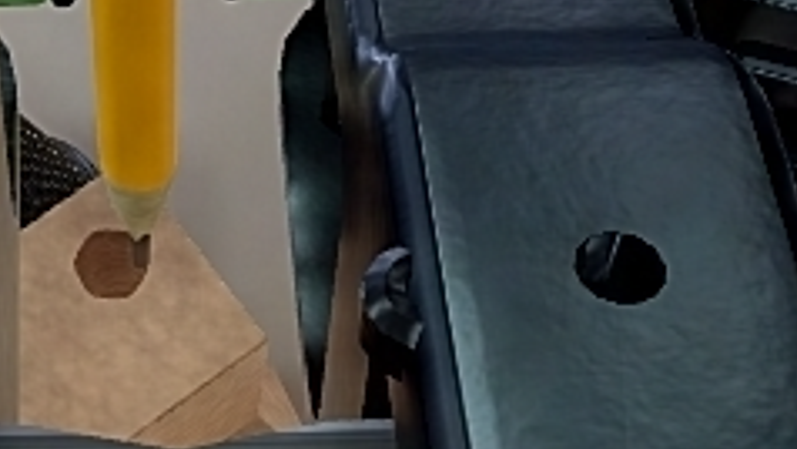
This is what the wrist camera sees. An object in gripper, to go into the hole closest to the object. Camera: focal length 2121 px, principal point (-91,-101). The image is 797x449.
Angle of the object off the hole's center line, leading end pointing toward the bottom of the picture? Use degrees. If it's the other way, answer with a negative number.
9
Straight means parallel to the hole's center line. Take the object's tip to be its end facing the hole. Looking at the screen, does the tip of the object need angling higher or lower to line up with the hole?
Higher
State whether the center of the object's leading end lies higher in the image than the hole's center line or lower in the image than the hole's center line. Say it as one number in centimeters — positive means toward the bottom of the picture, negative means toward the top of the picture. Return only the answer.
0.17
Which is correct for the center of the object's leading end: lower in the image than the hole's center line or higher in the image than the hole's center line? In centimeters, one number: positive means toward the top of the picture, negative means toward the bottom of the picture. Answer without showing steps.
-0.17
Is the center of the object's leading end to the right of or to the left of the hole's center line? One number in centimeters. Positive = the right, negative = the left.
0.33
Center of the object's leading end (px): (141,265)
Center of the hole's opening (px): (111,263)
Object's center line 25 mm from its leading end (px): (138,163)
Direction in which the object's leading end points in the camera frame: [0.10, 0.54, 0.83]
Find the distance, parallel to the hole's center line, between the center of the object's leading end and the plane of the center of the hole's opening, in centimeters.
Hard to tell when looking along the axis: roughly 0.00 to 1.90 cm. A look from the side would help.
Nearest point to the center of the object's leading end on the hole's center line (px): (109,251)
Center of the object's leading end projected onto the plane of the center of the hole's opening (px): (142,277)
